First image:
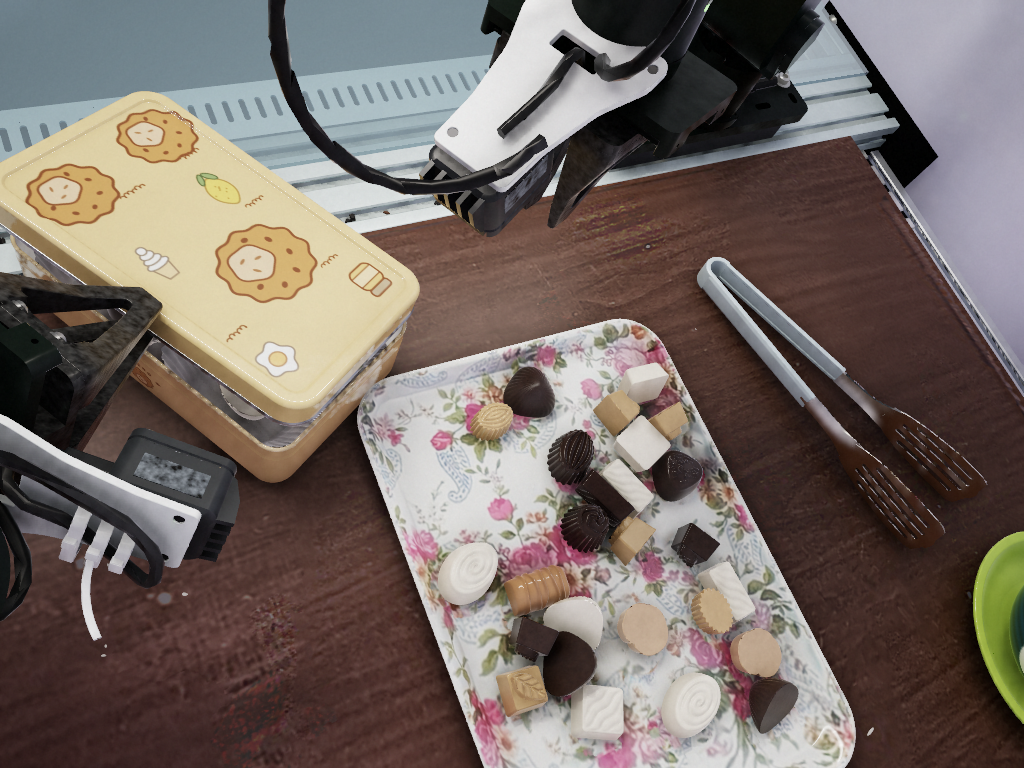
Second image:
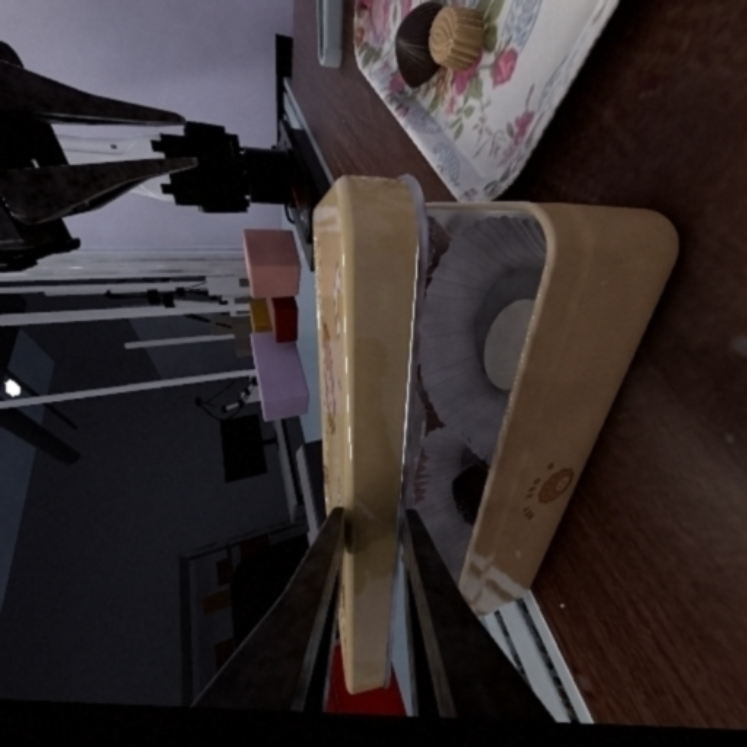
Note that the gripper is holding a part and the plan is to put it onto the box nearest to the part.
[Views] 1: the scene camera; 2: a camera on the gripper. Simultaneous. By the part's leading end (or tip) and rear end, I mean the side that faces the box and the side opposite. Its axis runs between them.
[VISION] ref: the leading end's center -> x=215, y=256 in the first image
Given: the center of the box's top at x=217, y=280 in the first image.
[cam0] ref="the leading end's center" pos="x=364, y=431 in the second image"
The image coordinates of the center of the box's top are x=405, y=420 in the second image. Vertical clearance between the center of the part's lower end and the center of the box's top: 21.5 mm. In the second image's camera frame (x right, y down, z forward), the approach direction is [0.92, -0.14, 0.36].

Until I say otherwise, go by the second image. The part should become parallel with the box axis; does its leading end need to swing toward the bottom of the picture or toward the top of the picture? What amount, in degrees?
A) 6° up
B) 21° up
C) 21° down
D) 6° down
A

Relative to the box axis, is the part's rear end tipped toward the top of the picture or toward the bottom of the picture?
up

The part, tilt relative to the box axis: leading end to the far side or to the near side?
near side

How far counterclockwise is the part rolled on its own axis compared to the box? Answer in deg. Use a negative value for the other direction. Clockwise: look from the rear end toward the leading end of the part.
4

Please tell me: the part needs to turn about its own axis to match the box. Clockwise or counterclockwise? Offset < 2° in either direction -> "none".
clockwise

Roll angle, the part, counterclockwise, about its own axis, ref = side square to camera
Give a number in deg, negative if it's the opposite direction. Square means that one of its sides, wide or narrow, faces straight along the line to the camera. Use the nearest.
-34

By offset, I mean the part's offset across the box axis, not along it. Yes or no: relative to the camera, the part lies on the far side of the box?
Yes

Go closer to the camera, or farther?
Closer.
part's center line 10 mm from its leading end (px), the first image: x=217, y=244
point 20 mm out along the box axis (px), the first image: x=217, y=260
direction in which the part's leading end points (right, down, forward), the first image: [-0.38, 0.54, 0.76]
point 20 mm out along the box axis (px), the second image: x=367, y=428
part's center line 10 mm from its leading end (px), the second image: x=343, y=433
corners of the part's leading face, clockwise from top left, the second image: x=345, y=207, x=438, y=159, x=388, y=704, x=347, y=495
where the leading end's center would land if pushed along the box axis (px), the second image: x=405, y=422
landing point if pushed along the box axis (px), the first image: x=215, y=278
